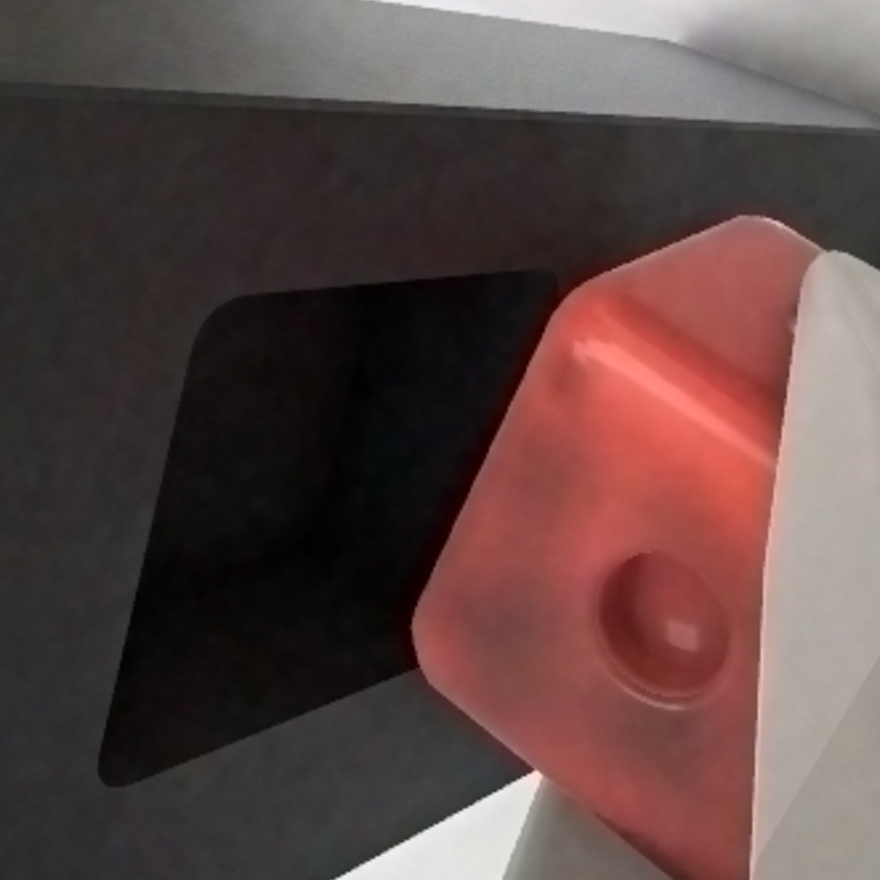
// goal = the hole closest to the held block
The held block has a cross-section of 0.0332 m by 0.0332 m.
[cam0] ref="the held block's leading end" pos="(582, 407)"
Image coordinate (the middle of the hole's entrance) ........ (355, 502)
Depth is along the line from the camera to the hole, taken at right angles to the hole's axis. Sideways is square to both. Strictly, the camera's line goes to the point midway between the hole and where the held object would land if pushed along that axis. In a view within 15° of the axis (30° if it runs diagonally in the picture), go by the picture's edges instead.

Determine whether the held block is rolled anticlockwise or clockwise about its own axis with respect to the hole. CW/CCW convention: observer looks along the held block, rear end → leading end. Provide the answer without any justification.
anticlockwise
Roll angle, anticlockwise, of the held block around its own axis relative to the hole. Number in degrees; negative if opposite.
3
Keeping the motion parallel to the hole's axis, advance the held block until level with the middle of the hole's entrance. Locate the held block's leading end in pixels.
(522, 374)
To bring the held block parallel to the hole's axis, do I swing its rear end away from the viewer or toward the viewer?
toward
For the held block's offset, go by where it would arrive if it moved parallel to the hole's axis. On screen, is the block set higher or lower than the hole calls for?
higher
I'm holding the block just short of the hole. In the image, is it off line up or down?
up
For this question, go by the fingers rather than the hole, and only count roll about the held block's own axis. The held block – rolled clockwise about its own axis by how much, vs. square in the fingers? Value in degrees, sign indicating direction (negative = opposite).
-7
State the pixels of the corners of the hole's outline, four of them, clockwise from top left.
(202, 298), (567, 266), (465, 648), (88, 802)
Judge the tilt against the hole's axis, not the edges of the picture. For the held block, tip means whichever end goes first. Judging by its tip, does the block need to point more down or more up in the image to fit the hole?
down
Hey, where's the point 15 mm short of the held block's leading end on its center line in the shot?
(739, 517)
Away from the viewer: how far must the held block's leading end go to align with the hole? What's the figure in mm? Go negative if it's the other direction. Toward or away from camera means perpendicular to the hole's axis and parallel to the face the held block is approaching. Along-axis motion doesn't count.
-9.4
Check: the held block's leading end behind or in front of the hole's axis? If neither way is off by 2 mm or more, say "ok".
behind
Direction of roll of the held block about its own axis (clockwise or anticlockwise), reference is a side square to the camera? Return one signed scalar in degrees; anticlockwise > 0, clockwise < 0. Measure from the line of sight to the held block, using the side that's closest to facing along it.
30
